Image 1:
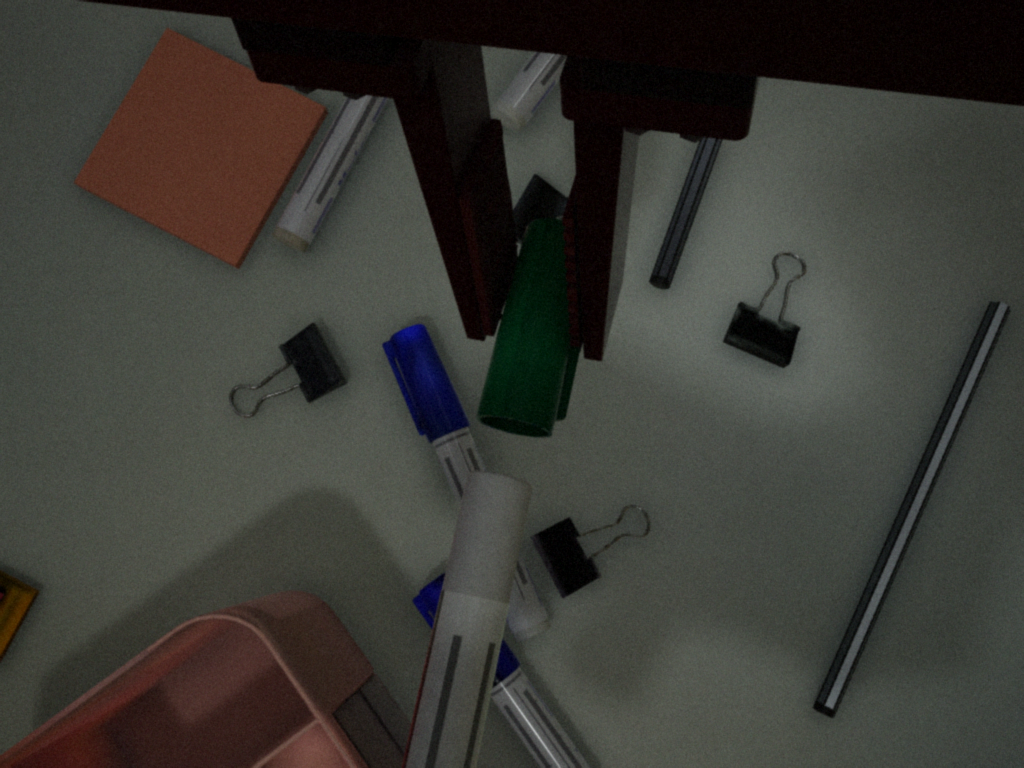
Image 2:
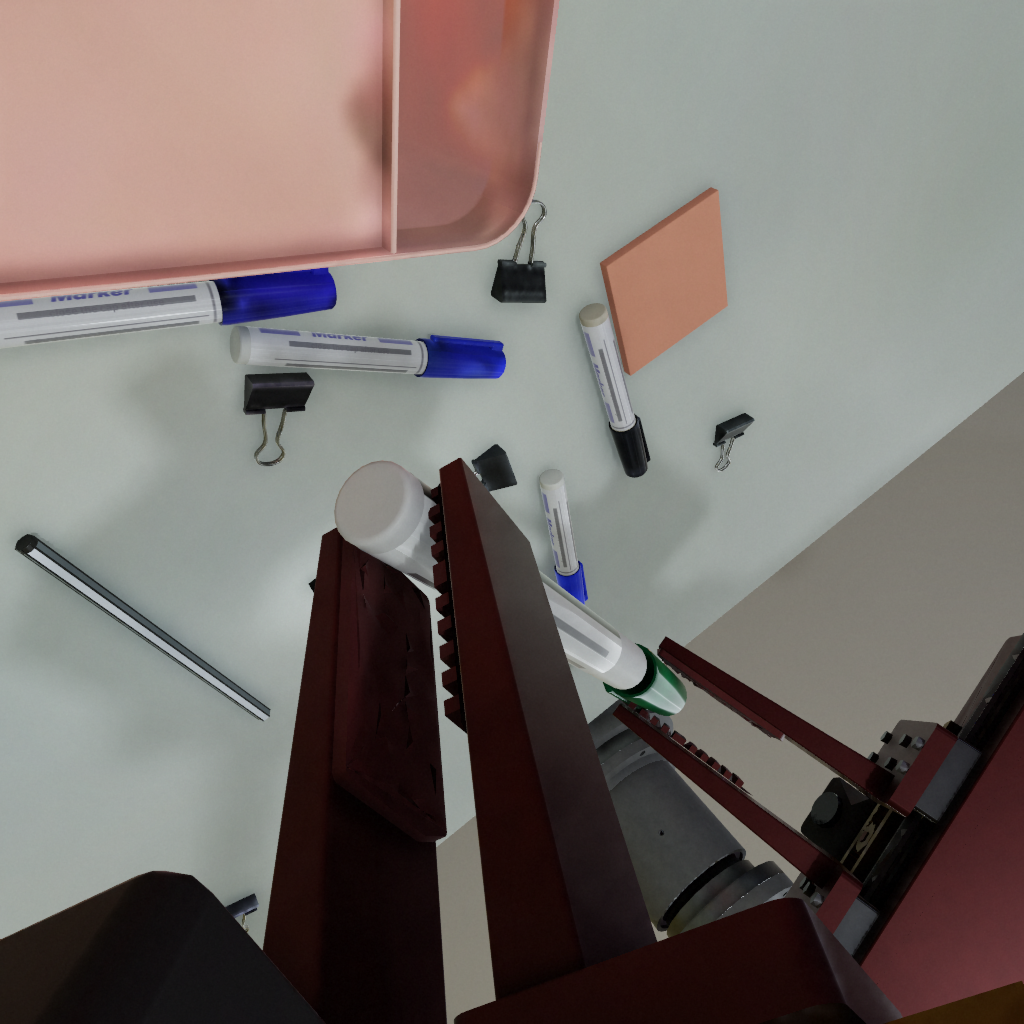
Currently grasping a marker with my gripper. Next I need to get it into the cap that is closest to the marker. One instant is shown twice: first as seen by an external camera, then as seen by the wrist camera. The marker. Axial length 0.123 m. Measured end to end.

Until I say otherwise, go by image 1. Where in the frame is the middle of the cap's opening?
(514, 426)

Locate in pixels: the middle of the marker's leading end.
(500, 477)

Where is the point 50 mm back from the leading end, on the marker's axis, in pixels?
(445, 735)

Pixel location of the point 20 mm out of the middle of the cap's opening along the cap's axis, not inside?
(492, 522)

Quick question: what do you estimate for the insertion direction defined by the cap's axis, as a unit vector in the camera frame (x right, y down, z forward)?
[0.22, -0.95, 0.23]

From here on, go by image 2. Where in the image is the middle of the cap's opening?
(630, 669)

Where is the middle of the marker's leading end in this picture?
(624, 665)

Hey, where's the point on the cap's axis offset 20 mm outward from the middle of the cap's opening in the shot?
(608, 654)

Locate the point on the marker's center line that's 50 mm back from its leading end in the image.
(557, 622)

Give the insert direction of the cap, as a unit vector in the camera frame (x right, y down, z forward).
[0.42, 0.37, 0.83]

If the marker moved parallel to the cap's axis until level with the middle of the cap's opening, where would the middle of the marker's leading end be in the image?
(635, 673)

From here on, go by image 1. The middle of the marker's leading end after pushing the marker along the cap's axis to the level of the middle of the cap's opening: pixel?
(512, 424)

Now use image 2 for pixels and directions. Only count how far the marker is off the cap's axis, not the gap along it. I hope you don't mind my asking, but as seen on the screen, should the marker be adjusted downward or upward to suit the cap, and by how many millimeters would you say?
Upward, 1.3 mm

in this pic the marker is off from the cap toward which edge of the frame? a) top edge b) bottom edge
b

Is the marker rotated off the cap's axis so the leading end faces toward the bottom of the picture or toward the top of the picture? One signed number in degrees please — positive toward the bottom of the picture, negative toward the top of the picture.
-0.6

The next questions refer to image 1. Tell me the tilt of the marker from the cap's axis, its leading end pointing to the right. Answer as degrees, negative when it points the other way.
-0.7

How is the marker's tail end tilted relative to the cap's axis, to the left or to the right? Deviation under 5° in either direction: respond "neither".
neither
